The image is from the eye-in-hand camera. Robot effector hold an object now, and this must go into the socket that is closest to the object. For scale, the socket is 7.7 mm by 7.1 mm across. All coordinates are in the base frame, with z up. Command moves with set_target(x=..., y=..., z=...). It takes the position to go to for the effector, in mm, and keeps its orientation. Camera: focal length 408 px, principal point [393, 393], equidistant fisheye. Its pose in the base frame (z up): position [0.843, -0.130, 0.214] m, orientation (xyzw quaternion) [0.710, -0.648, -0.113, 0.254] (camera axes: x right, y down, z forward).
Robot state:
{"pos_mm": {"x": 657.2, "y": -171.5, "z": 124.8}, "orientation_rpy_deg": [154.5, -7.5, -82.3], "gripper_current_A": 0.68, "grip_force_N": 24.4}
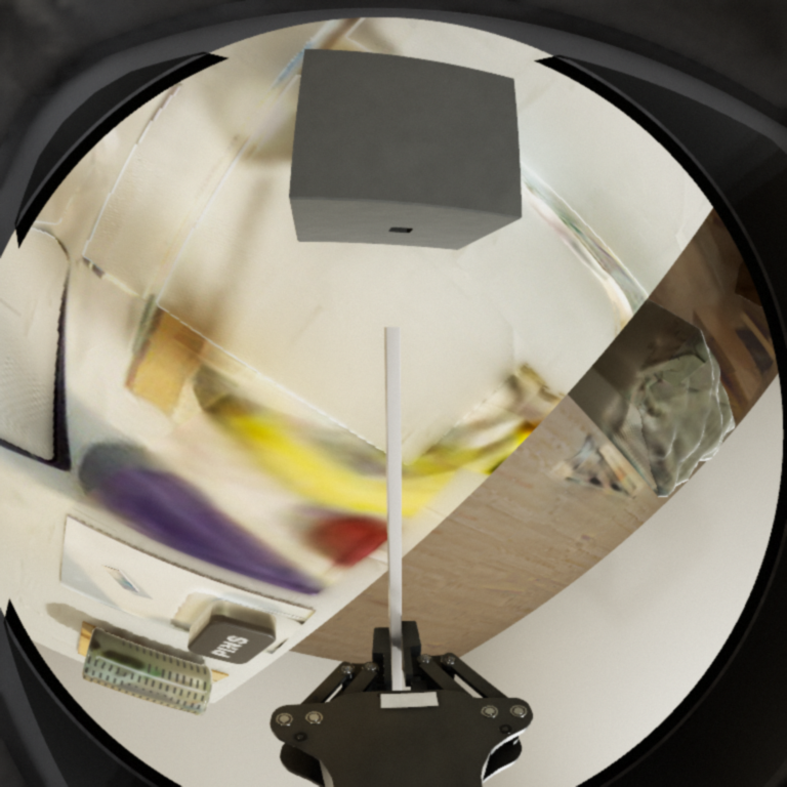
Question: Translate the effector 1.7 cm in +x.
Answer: set_target(x=674.2, y=-171.5, z=124.8)
